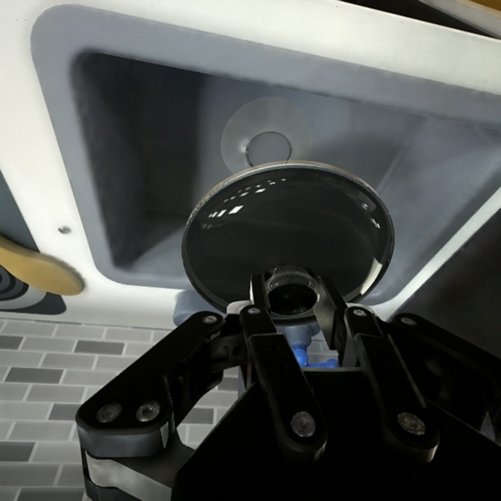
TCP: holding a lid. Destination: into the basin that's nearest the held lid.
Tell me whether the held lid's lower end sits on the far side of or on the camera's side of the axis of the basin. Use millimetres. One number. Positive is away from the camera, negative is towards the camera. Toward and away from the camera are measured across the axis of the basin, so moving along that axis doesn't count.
6.3

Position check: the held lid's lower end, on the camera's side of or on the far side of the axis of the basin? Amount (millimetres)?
far side, 6.3 mm

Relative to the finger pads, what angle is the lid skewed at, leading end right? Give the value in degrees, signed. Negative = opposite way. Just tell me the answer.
1

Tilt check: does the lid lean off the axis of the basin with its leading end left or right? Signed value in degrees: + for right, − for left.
0

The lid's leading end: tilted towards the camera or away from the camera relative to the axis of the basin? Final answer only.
away
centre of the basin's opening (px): (280, 217)
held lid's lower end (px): (285, 254)
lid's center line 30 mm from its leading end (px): (290, 292)
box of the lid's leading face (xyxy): [183, 160, 390, 314]
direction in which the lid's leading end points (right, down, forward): [0.00, -0.68, 0.74]
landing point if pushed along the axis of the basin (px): (281, 224)
